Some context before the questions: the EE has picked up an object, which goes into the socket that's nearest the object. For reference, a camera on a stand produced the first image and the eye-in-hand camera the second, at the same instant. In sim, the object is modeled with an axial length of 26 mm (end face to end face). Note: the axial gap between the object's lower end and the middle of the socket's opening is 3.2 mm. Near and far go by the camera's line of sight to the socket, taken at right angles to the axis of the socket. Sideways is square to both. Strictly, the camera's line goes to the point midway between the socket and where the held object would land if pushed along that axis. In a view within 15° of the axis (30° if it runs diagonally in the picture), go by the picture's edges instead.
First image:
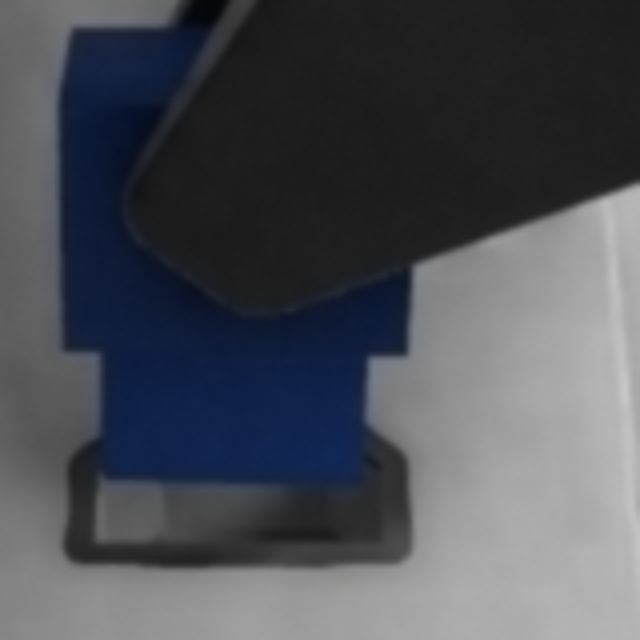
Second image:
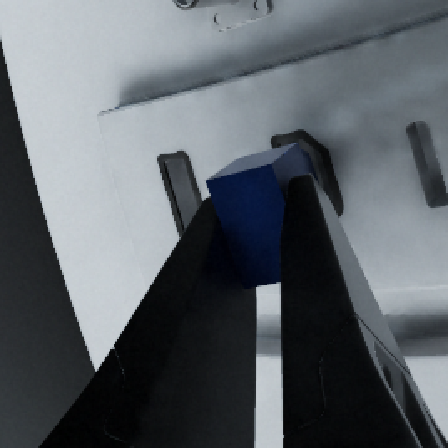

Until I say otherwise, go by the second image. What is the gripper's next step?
Swing the object's back end 7° toward the top of the picture and 18° to the far side, pivoting on its leading end. Then guide it straight in.
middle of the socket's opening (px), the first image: [238, 482]
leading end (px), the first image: [232, 450]
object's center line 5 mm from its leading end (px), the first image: [233, 382]
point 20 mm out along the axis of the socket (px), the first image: [223, 268]
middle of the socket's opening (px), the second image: [308, 182]
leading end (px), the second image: [299, 186]
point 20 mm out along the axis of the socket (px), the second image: [247, 212]
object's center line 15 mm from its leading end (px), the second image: [277, 208]
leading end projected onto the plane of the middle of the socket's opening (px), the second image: [308, 181]
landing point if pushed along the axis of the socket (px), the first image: [234, 481]
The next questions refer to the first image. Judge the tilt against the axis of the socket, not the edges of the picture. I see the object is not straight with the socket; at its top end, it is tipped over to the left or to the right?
It is tipped to the right.
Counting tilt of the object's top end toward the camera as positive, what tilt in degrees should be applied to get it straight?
19°
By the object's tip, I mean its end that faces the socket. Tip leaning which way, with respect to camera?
Toward the camera.
